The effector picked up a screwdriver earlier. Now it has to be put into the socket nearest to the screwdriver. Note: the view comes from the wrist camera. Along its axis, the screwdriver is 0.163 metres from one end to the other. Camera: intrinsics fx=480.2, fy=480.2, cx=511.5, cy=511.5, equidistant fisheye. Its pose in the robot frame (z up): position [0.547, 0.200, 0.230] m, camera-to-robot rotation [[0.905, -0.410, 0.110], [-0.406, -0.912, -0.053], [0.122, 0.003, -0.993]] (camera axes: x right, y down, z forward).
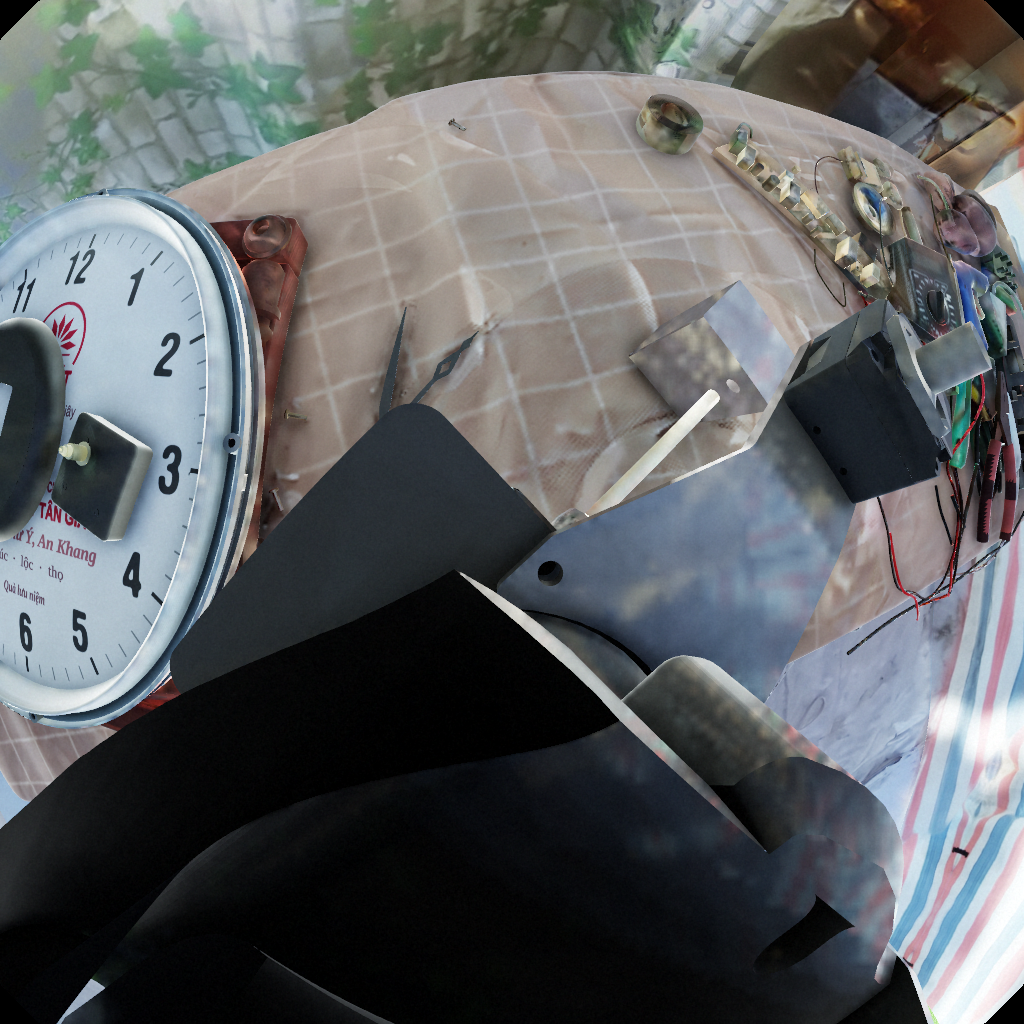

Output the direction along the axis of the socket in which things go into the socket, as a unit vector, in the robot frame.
[0.94, 0.35, 0.00]
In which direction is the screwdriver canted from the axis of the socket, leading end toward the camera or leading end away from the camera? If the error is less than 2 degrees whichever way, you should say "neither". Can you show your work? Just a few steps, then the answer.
If it were straight, the screwdriver would be seen about 58° from end-on
It's seen about 51° from end-on
Its rear end leans 58 - 51 = 7° toward the camera, so its leading end points away from the camera
Final answer: Away
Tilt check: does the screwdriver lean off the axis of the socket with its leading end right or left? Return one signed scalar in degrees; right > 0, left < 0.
-1
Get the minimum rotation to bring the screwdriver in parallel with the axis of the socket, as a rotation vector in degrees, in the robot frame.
[3, -7, 1]
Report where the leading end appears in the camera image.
[713, 395]
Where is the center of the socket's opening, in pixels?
[733, 386]
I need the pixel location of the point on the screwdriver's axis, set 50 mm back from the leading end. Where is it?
[645, 471]
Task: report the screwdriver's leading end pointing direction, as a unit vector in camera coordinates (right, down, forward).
[0.70, -0.68, 0.21]
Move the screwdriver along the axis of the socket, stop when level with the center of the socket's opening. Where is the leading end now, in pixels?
[727, 380]
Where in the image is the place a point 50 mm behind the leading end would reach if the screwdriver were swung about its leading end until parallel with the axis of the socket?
[640, 474]
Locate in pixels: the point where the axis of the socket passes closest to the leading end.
[719, 401]
